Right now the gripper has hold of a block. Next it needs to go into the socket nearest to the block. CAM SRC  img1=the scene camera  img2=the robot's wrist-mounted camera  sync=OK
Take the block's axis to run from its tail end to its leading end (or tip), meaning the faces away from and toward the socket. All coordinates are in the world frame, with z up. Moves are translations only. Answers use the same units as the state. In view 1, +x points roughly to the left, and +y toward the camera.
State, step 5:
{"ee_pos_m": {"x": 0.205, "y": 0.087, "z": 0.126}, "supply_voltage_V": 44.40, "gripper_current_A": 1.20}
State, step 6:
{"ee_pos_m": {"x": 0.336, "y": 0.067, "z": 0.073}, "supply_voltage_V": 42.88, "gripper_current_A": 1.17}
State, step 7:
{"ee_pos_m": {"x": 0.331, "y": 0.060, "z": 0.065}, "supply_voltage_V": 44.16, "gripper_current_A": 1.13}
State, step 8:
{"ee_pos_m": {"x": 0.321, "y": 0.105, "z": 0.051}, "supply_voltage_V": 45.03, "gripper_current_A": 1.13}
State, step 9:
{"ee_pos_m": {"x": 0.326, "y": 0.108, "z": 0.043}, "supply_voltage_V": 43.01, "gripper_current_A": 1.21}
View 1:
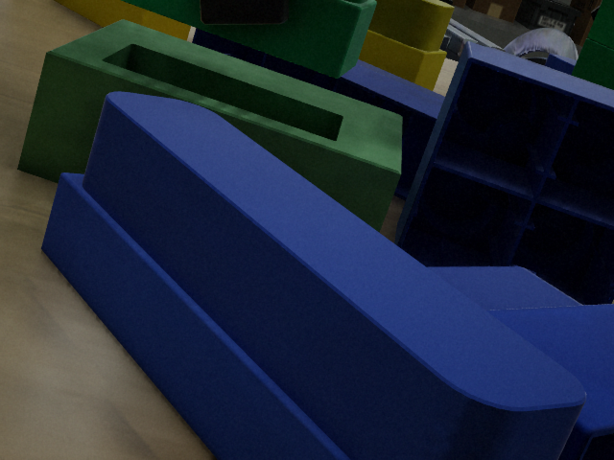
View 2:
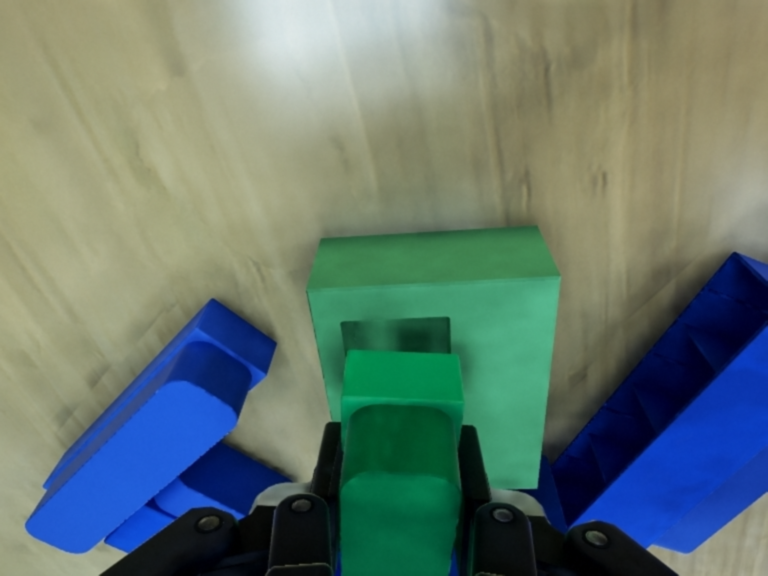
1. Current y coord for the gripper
0.108 m
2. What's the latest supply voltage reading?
43.01 V
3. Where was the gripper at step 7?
{"x": 0.331, "y": 0.060, "z": 0.065}
